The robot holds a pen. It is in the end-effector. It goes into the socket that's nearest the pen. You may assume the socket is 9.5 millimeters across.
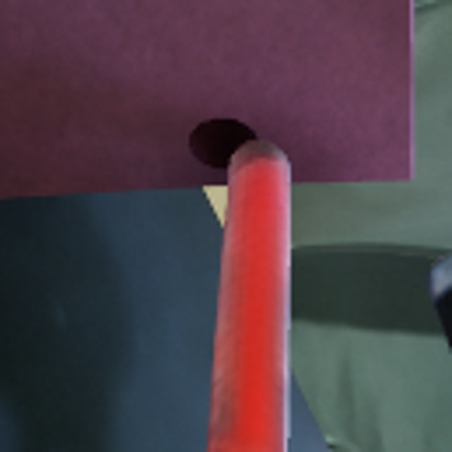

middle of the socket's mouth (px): x=223, y=144
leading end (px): x=259, y=155
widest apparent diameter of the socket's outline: 71 px
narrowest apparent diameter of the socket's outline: 51 px
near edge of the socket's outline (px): x=225, y=117
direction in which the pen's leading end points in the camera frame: [0.04, -0.84, 0.54]
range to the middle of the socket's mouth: 17.0 cm
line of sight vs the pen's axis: 43.5 deg
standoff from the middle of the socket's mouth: 1.5 mm
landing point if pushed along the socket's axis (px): x=260, y=148
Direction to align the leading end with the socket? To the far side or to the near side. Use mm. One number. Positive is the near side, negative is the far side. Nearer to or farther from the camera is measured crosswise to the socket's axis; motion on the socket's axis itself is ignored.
0.3
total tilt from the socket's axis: 0.8 deg
